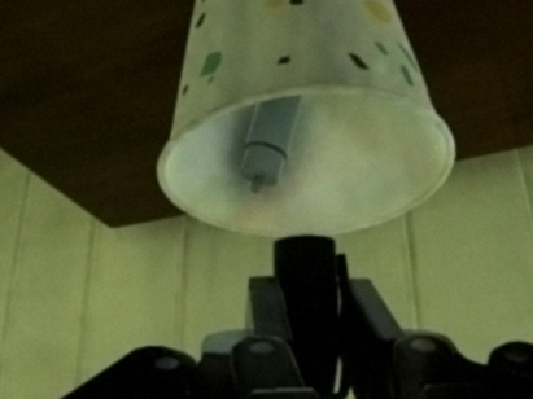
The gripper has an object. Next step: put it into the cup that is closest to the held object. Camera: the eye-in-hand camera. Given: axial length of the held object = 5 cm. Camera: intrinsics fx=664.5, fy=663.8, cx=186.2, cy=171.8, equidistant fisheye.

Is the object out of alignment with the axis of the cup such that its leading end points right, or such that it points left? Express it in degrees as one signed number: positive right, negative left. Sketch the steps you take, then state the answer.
Leading end at (304, 243)
30 mm back along its center line: (307, 354)
If it were straight, that would be at (307, 351)
The difference has a component of 0.1 px right
At about 3.91 px/mm, that's 0.1 / 3.91 = 0.0 mm
Its rear end leans asin(0.0 / 30) = 0° that way
Answer: 0
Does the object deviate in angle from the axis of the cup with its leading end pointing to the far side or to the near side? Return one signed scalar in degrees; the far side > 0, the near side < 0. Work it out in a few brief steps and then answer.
If it were straight, the object would be seen about 66° from end-on
It's seen about 75° from end-on
Its rear end leans 75 - 66 = 9° to the far side, so its leading end points to the near side
Answer: -9
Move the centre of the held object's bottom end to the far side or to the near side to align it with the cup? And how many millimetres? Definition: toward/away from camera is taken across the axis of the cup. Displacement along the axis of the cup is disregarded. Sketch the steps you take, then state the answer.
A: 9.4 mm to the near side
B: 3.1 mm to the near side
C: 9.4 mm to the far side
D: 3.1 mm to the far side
Leading end at (304, 243), cup at (306, 176)
Gap along the axis ≈ 25.9 mm
Pushed straight in, it lands at (300, 160)
Its miss has a component of 16.0 px to the near side
Scale that way ≈ 1.7 px/mm
Offset = 16.0 / 1.7 = 9.4 mm
Answer: C
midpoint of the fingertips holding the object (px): (307, 314)
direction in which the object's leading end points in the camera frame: [0.02, -0.93, 0.37]
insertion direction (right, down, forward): [0.04, -0.87, 0.50]
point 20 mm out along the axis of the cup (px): (308, 237)
